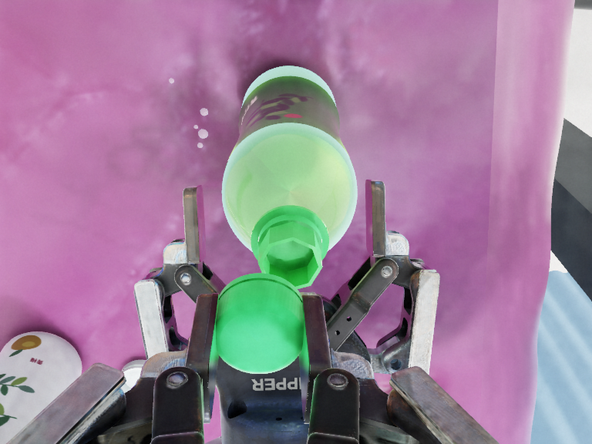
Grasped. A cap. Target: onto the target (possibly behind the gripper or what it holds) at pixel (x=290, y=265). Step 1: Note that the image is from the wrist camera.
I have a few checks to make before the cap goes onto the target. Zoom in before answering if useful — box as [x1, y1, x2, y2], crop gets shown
[150, 190, 360, 400]
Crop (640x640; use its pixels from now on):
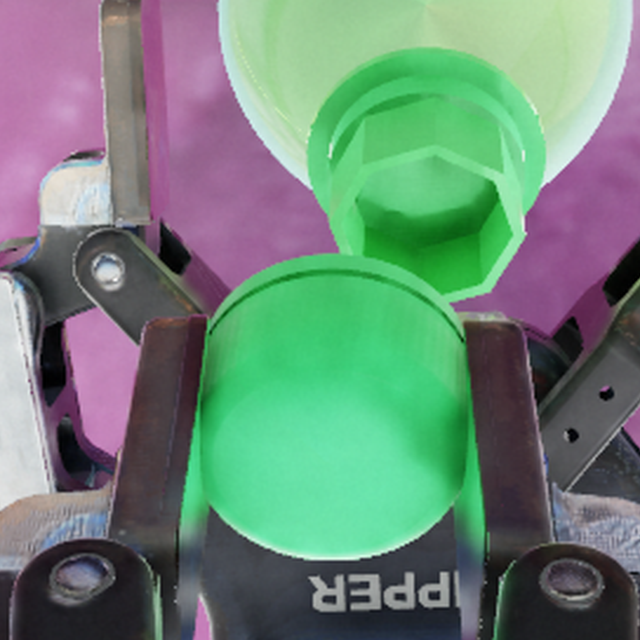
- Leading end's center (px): [336, 364]
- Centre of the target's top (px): [427, 230]
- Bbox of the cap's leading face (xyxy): [201, 253, 471, 467]
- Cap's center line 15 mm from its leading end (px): [331, 455]
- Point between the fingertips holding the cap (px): [333, 383]
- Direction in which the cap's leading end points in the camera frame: [-0.02, -0.49, 0.87]
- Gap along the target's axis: 28.7 mm
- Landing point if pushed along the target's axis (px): [346, 225]
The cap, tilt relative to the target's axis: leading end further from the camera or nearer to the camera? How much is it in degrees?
Nearer, 1°
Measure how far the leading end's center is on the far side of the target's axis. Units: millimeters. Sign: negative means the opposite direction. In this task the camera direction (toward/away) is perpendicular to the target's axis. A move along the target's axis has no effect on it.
-0.4
